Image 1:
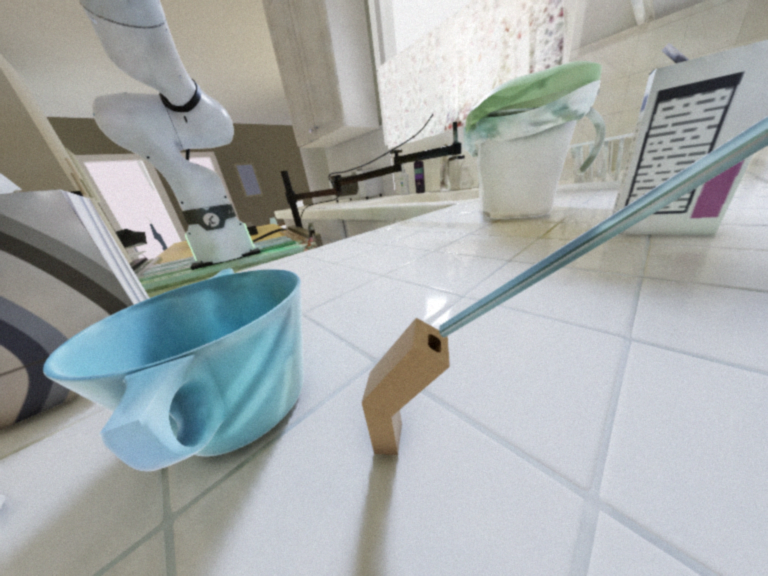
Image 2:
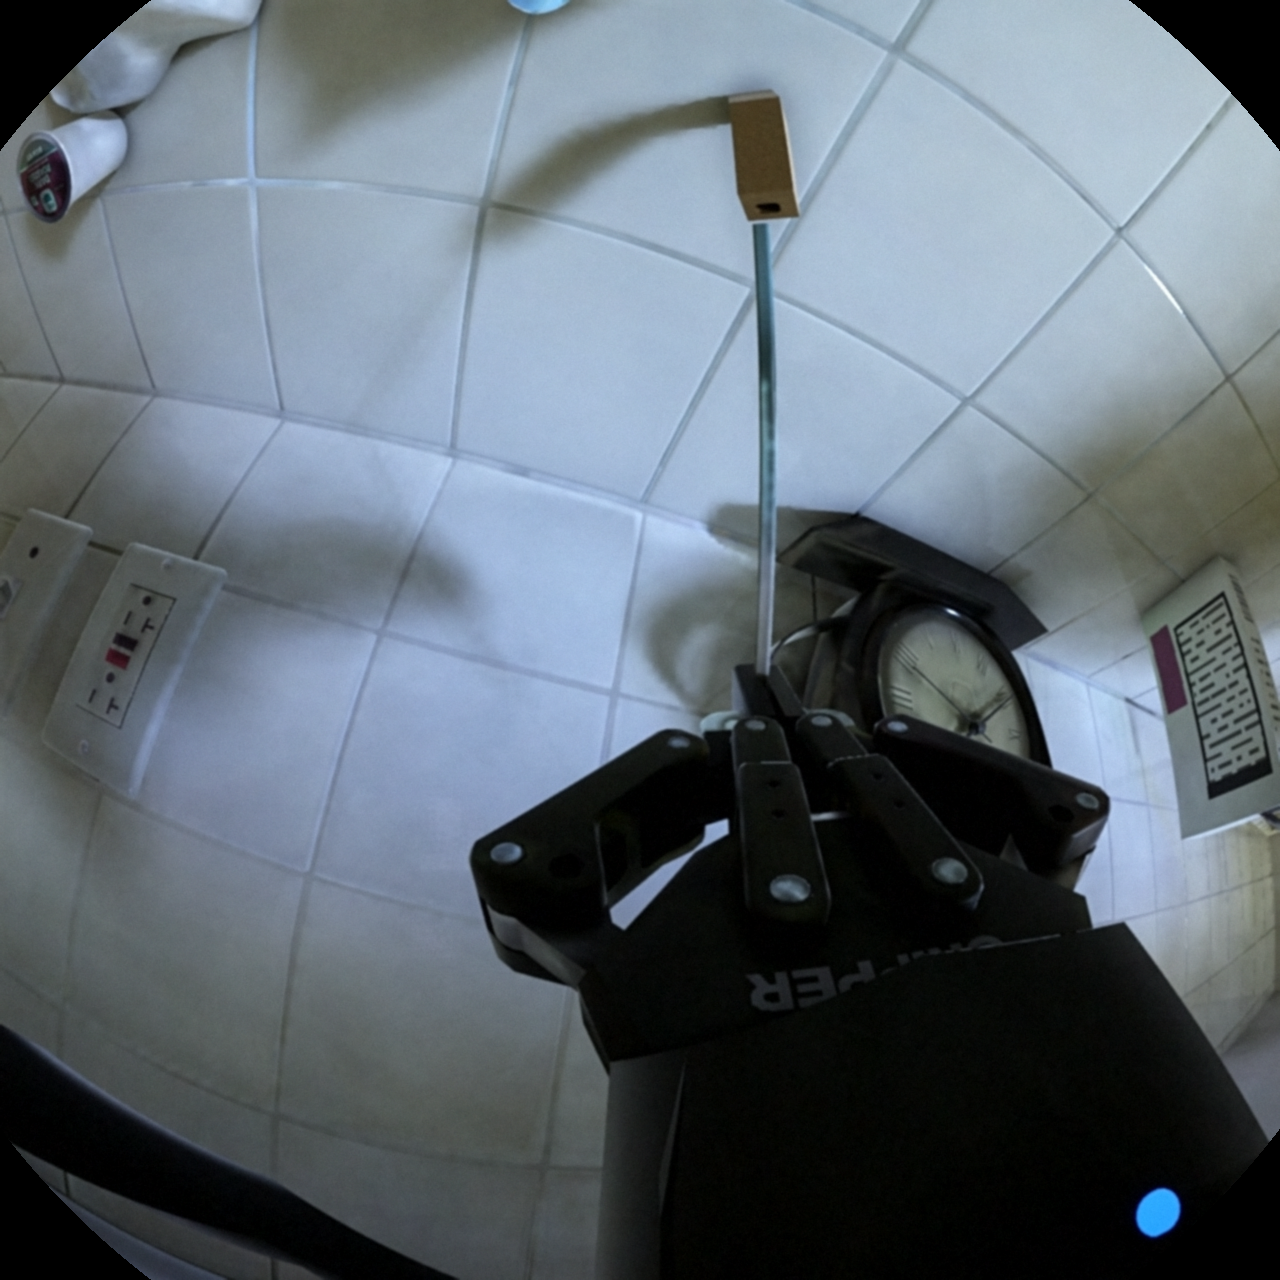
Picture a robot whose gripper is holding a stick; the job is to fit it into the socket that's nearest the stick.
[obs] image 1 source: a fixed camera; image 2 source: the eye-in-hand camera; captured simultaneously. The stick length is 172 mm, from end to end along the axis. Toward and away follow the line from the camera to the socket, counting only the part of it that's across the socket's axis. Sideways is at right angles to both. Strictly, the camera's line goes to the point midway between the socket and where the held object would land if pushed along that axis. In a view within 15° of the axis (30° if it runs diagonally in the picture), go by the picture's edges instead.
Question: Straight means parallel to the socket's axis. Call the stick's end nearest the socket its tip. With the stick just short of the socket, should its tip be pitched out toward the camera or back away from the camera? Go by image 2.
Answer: Back away from the camera

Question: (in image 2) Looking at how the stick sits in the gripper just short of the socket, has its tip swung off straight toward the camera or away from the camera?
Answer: Its tip has swung 12° toward the camera.

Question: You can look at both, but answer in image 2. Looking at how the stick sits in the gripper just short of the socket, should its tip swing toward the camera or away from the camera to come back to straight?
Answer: Its tip should swing 12° away from the camera.

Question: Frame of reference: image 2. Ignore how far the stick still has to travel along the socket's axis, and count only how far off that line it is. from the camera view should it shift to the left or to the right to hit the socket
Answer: to the right

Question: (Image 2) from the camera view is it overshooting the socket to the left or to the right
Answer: to the left

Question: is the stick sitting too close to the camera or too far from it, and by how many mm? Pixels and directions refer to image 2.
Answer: too close to the camera, 1.8 mm

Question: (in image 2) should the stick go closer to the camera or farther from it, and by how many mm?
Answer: farther from the camera, 1.8 mm
